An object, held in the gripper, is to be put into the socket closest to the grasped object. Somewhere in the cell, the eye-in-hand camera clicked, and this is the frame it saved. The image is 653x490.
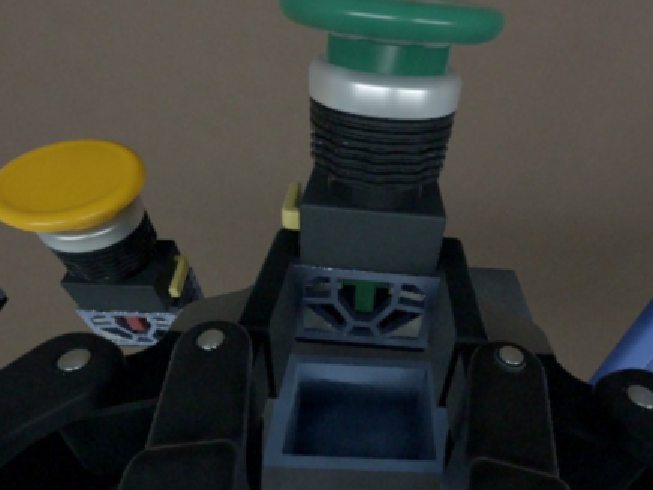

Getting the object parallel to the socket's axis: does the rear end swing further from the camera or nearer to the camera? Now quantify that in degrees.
nearer, 7°

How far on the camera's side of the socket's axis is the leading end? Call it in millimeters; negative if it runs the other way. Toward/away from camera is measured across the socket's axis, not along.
-17.7

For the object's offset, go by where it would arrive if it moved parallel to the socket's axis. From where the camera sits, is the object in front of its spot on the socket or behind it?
behind

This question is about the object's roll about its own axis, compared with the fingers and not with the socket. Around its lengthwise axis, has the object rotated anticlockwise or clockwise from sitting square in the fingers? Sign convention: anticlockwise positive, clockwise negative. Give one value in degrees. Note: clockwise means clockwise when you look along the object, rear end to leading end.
0

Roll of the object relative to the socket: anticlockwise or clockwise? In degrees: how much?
clockwise, 2°

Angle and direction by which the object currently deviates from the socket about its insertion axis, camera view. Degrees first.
2° clockwise

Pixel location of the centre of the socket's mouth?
[361, 407]

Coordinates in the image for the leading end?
[361, 321]

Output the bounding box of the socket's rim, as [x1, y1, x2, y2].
[281, 362, 436, 461]

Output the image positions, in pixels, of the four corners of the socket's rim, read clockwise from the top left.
[296, 362], [427, 369], [436, 461], [281, 454]

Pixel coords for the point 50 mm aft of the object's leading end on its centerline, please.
[378, 148]

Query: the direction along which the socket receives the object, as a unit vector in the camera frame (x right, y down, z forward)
[-0.07, 0.71, 0.70]

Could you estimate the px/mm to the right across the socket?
3.5

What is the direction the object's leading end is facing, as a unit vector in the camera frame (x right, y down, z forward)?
[-0.08, 0.79, 0.60]

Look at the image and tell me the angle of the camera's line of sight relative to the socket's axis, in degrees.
29°

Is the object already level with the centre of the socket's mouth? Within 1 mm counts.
no

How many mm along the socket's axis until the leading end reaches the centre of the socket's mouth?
16.9 mm

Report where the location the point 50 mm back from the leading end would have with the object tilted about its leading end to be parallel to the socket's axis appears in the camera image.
[376, 160]

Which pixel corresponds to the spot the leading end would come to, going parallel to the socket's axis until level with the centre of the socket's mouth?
[358, 356]
